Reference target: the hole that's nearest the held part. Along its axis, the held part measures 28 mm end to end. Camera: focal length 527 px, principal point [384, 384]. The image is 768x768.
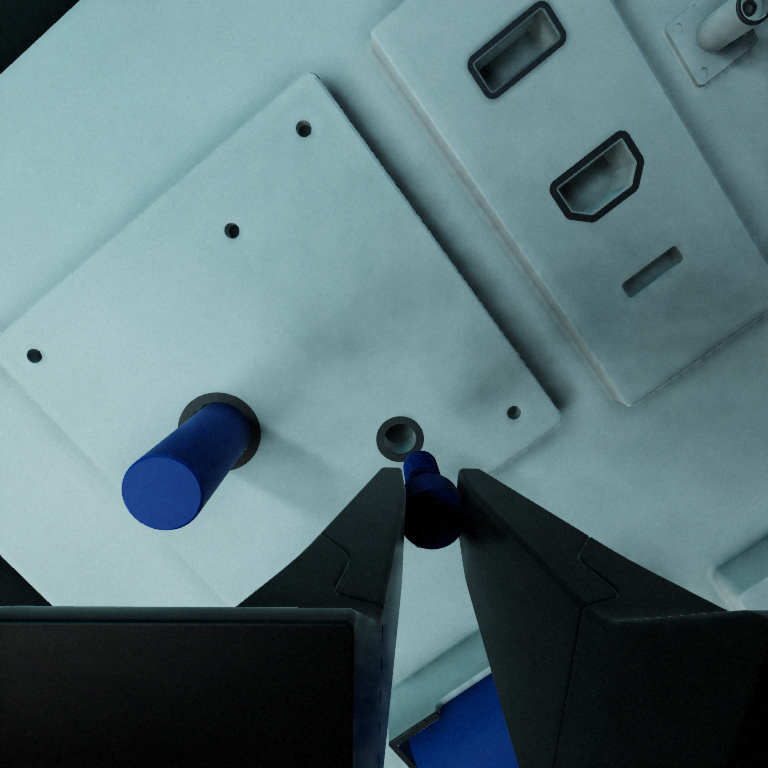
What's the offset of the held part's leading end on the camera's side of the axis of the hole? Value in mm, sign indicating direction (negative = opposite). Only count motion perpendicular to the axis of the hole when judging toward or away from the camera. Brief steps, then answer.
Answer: Leading end at [419, 465], hole at [400, 439]
Gap along the axis ≈ 18.2 mm
Pushed straight in, it lands at [414, 441]
Its miss has a component of 5.2 px farther from the camera
Scale that way ≈ 3.48 px/mm
Offset = 5.2 / 3.48 = 1.5 mm
=> -1.5
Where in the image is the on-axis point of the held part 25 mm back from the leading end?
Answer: [431, 512]
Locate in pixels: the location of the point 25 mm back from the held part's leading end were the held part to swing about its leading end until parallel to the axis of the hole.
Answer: [430, 511]
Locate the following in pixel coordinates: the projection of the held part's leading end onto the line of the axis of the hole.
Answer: [403, 462]
